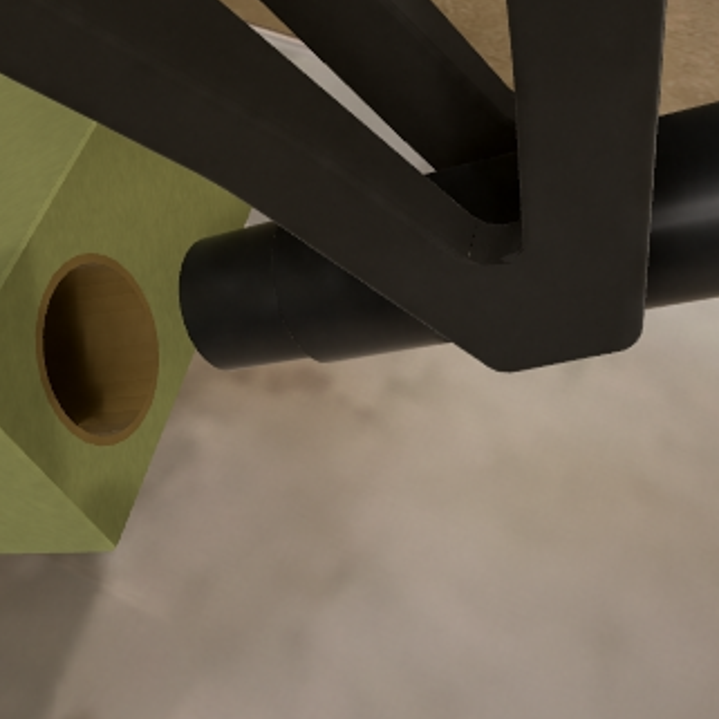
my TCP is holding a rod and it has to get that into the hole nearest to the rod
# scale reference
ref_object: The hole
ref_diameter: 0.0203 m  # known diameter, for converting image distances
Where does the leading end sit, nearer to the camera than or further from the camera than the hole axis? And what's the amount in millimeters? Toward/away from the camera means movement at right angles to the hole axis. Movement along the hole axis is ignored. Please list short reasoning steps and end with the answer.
Leading end at (219, 304), hole at (102, 348)
Gap along the axis ≈ 15.4 mm
Pushed straight in, it lands at (108, 318)
Its miss has a component of 10.1 px further from the camera
Scale that way ≈ 5.29 px/mm
Offset = 10.1 / 5.29 = 1.9 mm
=> 1.9 mm further
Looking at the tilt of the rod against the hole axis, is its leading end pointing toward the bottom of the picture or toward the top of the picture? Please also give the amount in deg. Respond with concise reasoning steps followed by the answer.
Leading end at (219, 304)
50 mm back along its center line: (662, 211)
If it were straight, that would be at (670, 244)
The difference has a component of 33.0 px toward the top of the picture
At about 10.69 px/mm, that's 33.0 / 10.69 = 3.1 mm
Its tail end leans asin(3.1 / 50) = 4° that way, so its leading end points toward the bottom of the picture
=> 4° down
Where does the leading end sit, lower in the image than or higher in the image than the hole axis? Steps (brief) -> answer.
Leading end at (219, 304), hole at (102, 348)
Gap along the axis ≈ 15.4 mm
Pushed straight in, it lands at (108, 318)
Its miss has a component of 29.1 px toward the top of the picture
Scale that way ≈ 8.44 px/mm
Offset = 29.1 / 8.44 = 3.4 mm
=> Higher
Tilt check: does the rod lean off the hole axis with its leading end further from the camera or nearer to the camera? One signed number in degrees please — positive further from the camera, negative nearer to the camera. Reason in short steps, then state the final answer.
If it were straight, the rod would be seen about 58° from end-on
It's seen about 56° from end-on
Its tail end leans 58 - 56 = 2° nearer to the camera, so its leading end points further from the camera
=> +2
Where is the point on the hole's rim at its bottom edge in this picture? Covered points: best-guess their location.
(112, 435)
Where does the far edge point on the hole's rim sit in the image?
(152, 341)
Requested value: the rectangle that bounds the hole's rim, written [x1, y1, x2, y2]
[43, 263, 153, 435]
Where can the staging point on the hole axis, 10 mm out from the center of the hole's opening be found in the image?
(173, 340)
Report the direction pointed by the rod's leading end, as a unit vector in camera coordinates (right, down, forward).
[-0.88, 0.18, 0.44]
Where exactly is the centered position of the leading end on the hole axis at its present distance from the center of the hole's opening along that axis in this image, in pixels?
(213, 335)
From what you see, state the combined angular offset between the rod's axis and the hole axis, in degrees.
4
